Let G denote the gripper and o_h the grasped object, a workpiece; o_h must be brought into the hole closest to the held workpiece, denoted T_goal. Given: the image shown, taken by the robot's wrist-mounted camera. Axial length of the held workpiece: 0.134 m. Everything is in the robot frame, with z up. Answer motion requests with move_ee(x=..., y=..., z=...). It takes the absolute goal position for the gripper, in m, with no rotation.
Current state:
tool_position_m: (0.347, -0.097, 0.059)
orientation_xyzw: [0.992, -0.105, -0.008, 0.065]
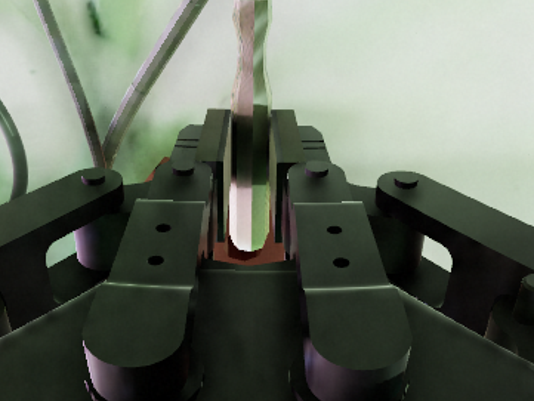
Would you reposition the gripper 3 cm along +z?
move_ee(x=0.347, y=-0.097, z=0.089)
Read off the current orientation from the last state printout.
[0.992, -0.105, -0.008, 0.065]
